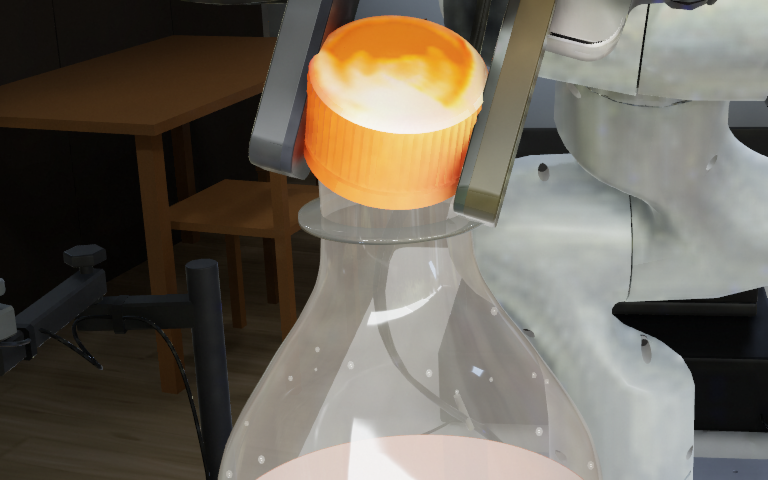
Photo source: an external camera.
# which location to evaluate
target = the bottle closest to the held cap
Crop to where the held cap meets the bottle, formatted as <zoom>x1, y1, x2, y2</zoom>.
<zoom>290, 0, 620, 330</zoom>
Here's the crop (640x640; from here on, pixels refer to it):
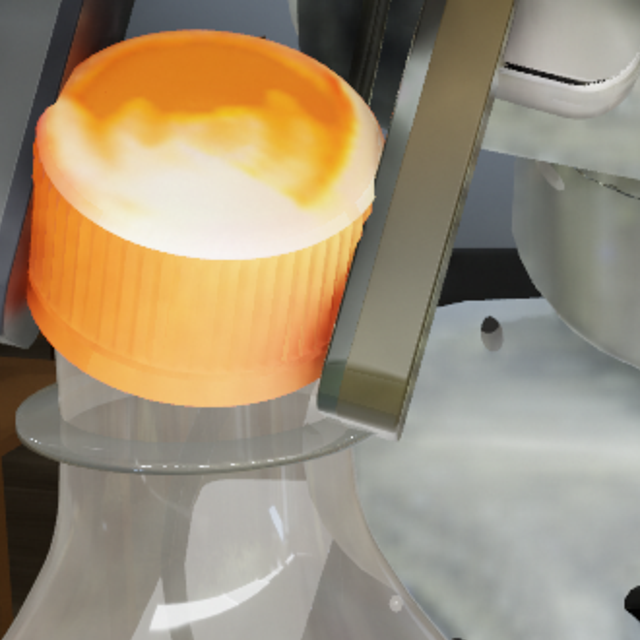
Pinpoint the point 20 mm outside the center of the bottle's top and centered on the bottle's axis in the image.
(193, 172)
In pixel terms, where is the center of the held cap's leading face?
(196, 284)
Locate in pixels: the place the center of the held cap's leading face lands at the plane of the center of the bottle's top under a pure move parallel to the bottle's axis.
(201, 400)
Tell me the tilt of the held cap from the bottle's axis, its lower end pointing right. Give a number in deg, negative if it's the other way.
-7
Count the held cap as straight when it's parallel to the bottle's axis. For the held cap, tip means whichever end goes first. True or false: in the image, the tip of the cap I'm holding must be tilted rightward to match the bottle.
True
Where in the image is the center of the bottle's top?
(203, 399)
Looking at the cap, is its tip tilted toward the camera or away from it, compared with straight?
away
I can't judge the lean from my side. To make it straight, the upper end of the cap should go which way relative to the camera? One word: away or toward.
away
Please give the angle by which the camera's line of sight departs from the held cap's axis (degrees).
47
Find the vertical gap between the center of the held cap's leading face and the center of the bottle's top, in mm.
10.4
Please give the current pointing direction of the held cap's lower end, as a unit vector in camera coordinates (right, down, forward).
[-0.08, 0.68, 0.73]
